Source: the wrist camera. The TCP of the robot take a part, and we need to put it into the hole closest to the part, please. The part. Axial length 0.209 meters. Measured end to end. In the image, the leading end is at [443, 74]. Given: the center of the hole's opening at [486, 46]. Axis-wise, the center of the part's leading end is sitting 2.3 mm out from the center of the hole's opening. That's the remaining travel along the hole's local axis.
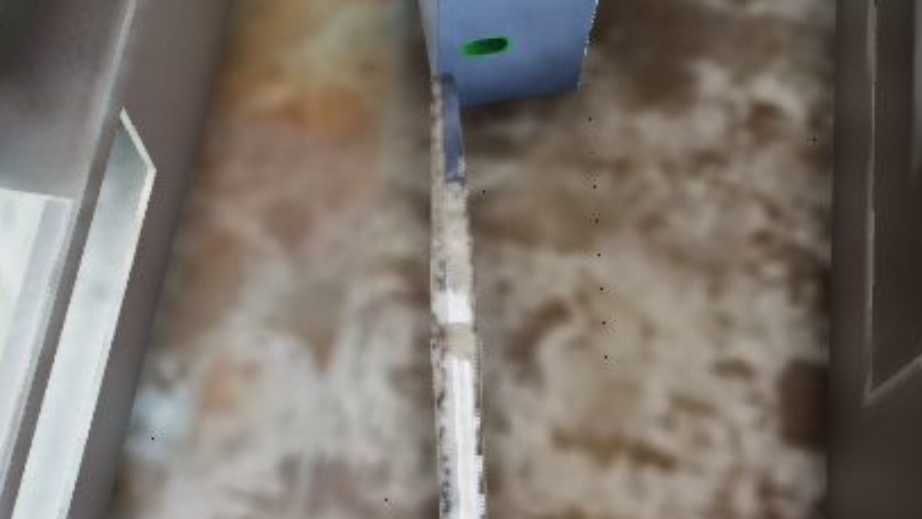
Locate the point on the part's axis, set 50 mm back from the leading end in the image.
[457, 376]
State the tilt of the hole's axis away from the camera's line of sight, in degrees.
55.7°
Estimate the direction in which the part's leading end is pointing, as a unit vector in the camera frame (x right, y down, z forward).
[-0.02, -0.94, 0.34]
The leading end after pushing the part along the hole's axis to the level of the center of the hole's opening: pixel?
[441, 61]
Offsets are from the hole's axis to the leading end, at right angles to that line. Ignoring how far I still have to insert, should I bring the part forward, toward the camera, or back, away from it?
I should bring it forward.
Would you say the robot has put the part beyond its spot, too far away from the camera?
Yes
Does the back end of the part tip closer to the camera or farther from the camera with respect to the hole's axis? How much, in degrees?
closer, 5.9°
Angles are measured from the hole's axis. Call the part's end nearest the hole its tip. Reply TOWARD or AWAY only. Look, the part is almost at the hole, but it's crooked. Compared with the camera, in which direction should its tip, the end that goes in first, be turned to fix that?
TOWARD
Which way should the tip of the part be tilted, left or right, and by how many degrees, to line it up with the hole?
Left, 5.7 degrees
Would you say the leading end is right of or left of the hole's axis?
left
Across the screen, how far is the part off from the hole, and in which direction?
7.0 mm to the left
